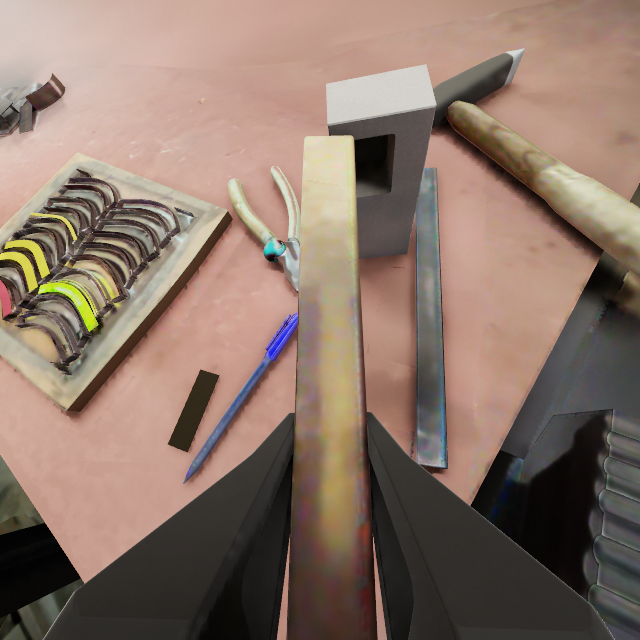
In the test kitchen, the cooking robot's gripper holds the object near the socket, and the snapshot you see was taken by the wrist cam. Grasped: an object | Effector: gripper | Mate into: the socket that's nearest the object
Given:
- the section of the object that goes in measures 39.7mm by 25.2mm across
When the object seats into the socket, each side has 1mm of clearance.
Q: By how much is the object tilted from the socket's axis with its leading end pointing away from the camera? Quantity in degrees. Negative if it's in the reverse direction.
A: -1

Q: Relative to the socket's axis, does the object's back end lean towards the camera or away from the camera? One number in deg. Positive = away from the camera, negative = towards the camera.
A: 1

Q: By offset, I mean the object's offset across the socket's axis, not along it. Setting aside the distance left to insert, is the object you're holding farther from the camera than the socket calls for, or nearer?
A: Nearer

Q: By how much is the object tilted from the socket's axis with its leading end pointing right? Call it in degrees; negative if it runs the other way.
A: 1

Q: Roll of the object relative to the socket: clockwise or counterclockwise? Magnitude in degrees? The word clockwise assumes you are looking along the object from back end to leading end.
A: Clockwise, 8°

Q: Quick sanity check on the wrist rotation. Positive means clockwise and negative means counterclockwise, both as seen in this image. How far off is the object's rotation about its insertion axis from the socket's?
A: 8°
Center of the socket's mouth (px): x=370, y=169
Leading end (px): x=328, y=167
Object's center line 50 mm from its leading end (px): x=329, y=243
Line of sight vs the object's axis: 42°
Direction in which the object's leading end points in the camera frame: [0.01, -0.94, 0.35]
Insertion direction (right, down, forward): [-0.02, -0.93, 0.37]
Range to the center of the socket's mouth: 20.0 cm
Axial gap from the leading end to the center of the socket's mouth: 10.1 mm
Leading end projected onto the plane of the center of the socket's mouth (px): x=328, y=154
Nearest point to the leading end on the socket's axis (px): x=371, y=182
